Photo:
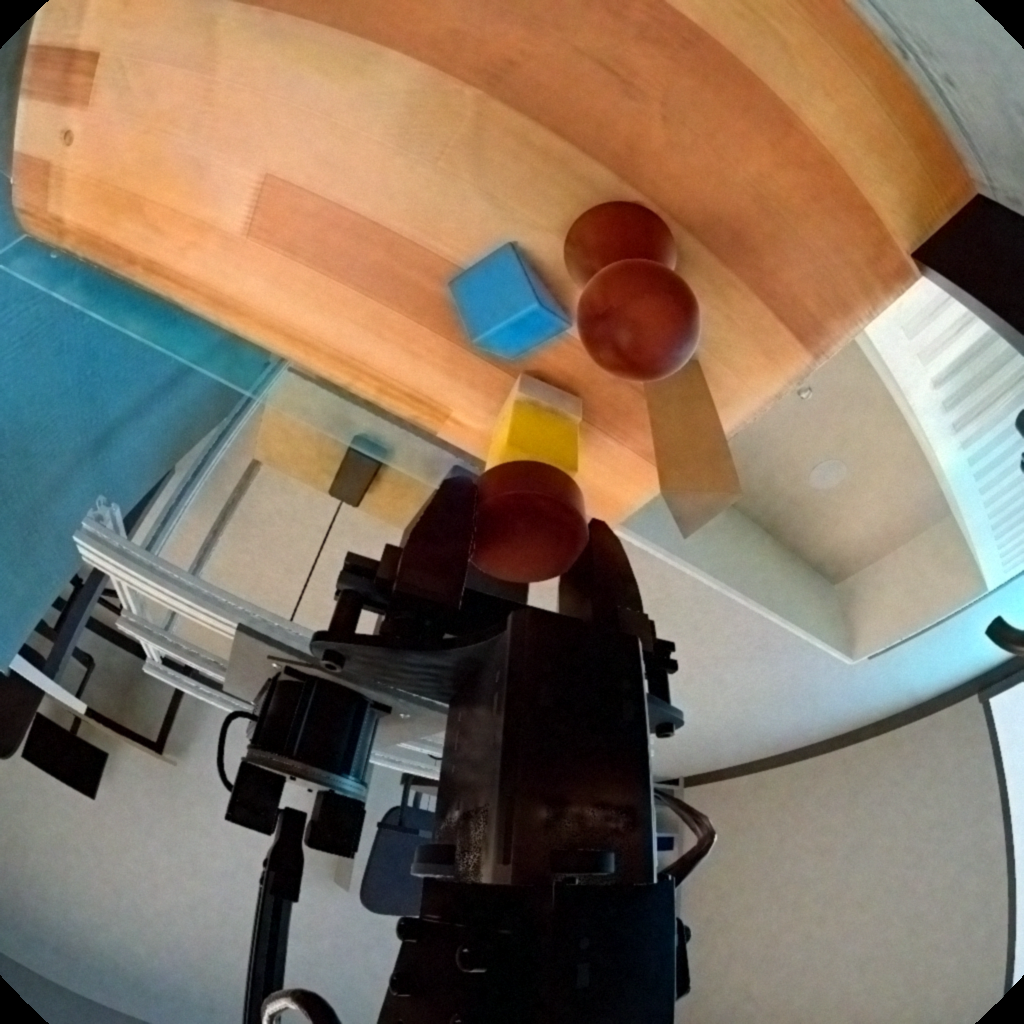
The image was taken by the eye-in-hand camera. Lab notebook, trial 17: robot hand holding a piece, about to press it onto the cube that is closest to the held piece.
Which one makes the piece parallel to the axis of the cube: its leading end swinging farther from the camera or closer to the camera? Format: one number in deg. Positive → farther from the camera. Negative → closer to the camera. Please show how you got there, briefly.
Leading end at (525, 508)
10 mm back along its center line: (524, 528)
If it were straight, that would be at (522, 531)
The difference has a component of 2.8 px closer to the camera
At about 1.92 px/mm, that's 2.8 / 1.92 = 1.5 mm
Its tail end leans asin(1.5 / 10) = 9° that way, so its leading end points farther from the camera
So: -9
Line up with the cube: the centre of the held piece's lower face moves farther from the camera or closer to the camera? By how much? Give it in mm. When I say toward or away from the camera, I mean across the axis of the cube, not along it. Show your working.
Leading end at (525, 508), cube at (527, 483)
Gap along the axis ≈ 16.3 mm
Pushed straight on, it lands at (529, 474)
Its miss has a component of 9.1 px closer to the camera
Scale that way ≈ 1.92 px/mm
Offset = 9.1 / 1.92 = 4.7 mm
So: 4.7 mm farther
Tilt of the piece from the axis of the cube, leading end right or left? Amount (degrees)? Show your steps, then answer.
Leading end at (525, 508)
10 mm back along its center line: (524, 528)
If it were straight, that would be at (522, 531)
The difference has a component of 1.9 px right
At about 3.07 px/mm, that's 1.9 / 3.07 = 0.6 mm
Its tail end leans asin(0.6 / 10) = 3° that way, so its leading end points left
So: 3° left
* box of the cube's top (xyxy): [478, 444, 579, 517]
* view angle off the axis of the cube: 46°
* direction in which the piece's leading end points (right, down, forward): [0.04, -0.65, 0.76]
